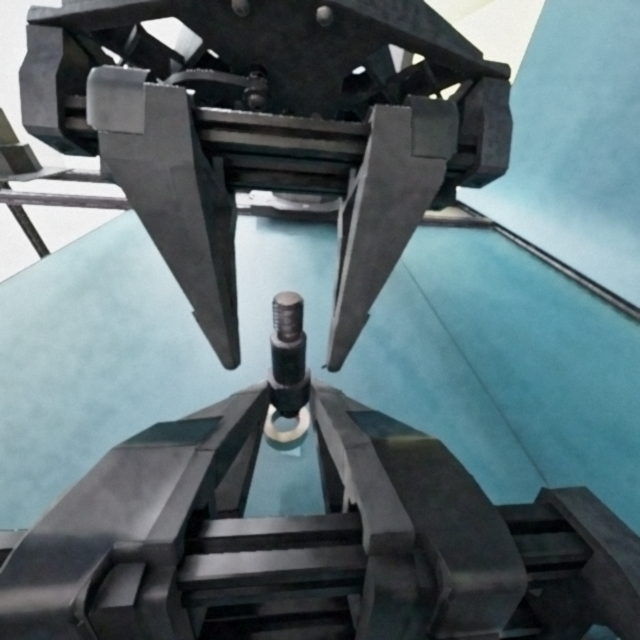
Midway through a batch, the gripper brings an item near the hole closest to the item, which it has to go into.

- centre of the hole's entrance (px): (285, 418)
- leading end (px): (289, 410)
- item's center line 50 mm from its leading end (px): (288, 332)
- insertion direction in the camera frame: [-0.07, 0.78, 0.62]
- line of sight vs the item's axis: 36.3°
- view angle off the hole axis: 30.8°
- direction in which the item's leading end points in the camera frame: [-0.06, 0.82, 0.57]
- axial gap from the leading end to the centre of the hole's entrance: 7.5 mm
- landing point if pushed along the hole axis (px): (289, 418)
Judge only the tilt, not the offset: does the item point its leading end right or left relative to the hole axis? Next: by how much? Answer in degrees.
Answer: right, 0.2°
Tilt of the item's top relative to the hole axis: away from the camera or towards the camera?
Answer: away
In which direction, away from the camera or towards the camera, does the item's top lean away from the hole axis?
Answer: away
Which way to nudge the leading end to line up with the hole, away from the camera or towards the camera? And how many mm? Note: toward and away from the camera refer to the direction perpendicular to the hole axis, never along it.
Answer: towards, 0.1 mm
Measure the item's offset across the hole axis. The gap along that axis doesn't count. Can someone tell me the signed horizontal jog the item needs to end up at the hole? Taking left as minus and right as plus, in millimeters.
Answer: -1.8 mm
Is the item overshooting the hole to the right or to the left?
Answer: right
